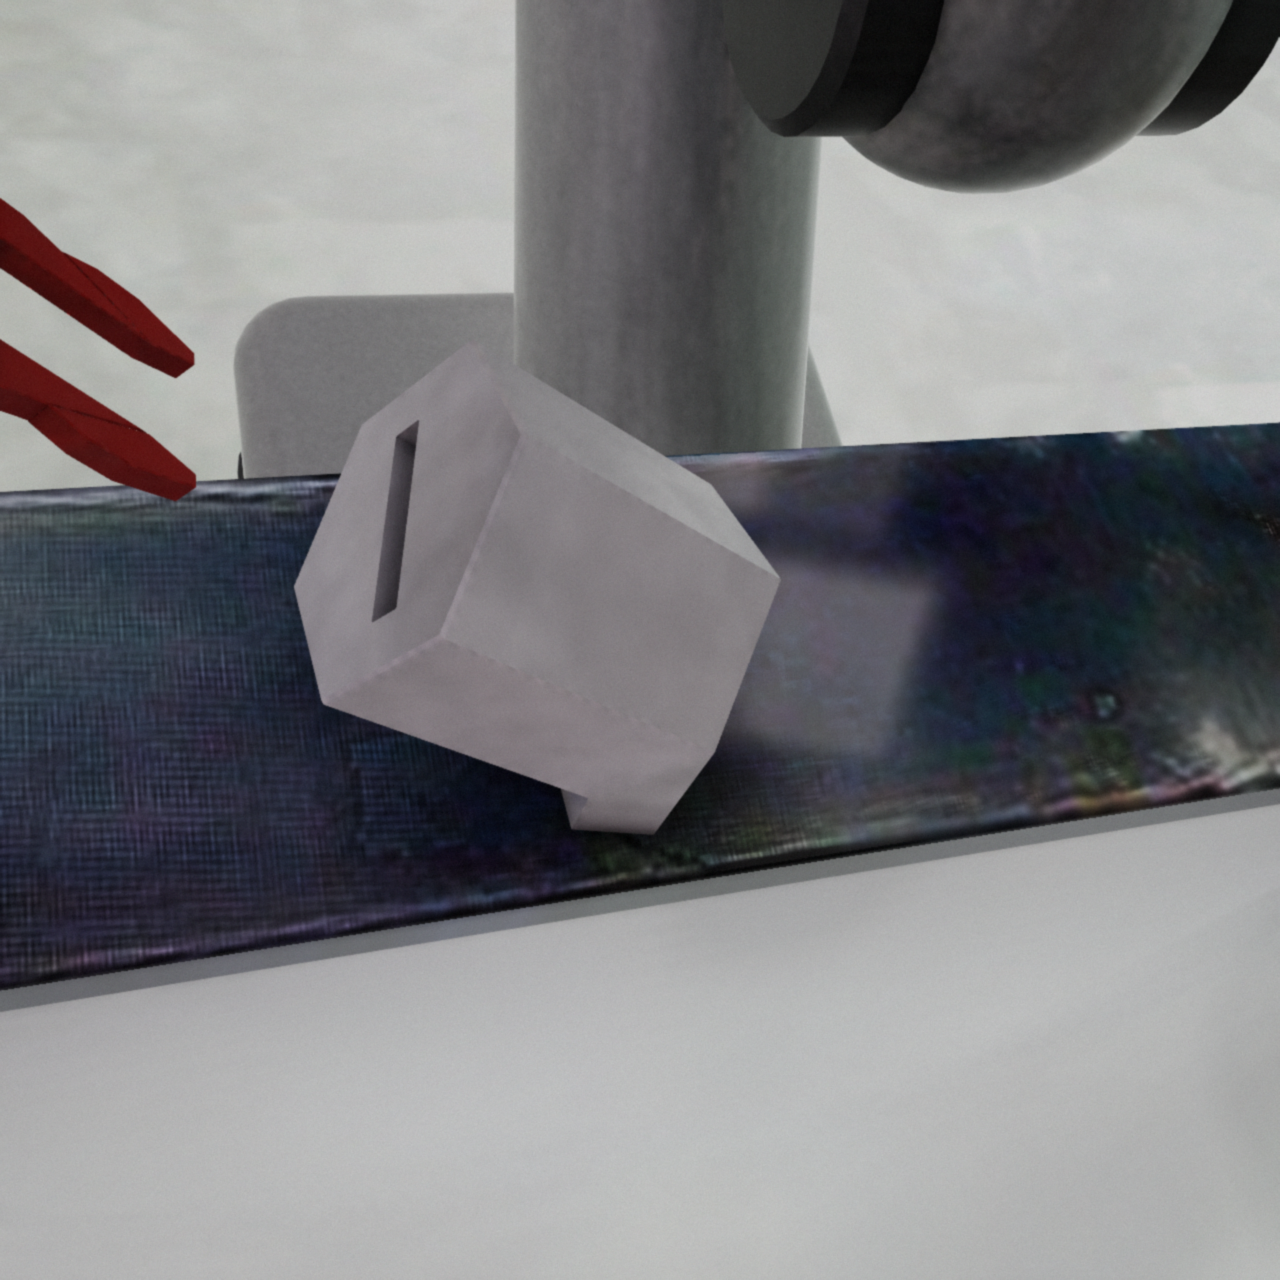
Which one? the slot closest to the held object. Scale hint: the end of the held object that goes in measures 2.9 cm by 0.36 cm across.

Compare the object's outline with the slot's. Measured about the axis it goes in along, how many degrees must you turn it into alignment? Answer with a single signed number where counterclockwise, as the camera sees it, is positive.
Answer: -15 degrees
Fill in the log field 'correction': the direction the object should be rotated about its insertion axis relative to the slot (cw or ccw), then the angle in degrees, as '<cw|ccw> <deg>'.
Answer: cw 15
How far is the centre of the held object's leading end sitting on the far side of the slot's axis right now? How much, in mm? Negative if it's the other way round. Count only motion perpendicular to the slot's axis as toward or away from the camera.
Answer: -0.4
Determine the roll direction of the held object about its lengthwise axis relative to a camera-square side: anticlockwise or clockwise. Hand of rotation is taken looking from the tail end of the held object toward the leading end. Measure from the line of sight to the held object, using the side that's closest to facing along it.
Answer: Clockwise
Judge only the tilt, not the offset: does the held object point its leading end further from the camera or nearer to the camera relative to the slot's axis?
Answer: Further
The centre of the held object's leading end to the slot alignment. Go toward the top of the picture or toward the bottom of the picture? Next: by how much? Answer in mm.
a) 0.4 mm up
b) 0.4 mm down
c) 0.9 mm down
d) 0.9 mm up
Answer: d
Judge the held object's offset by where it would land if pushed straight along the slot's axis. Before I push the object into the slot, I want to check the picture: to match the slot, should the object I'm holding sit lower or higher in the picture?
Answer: higher
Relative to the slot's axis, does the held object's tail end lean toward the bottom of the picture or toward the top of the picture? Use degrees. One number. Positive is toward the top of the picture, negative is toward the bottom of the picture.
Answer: 8
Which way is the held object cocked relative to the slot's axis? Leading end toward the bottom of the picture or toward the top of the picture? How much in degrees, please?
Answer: Down, 8 deg
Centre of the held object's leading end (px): [186, 425]
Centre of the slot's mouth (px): [396, 517]
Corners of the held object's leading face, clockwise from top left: [175, 365], [195, 351], [197, 490], [175, 505]
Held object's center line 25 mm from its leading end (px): [3, 304]
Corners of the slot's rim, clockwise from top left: [396, 436], [419, 419], [396, 608], [371, 623]
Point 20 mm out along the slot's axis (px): [267, 456]
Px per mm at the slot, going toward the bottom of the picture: 7.2
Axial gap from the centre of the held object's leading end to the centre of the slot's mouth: 31.0 mm
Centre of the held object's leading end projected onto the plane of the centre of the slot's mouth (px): [394, 523]
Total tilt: 14 deg
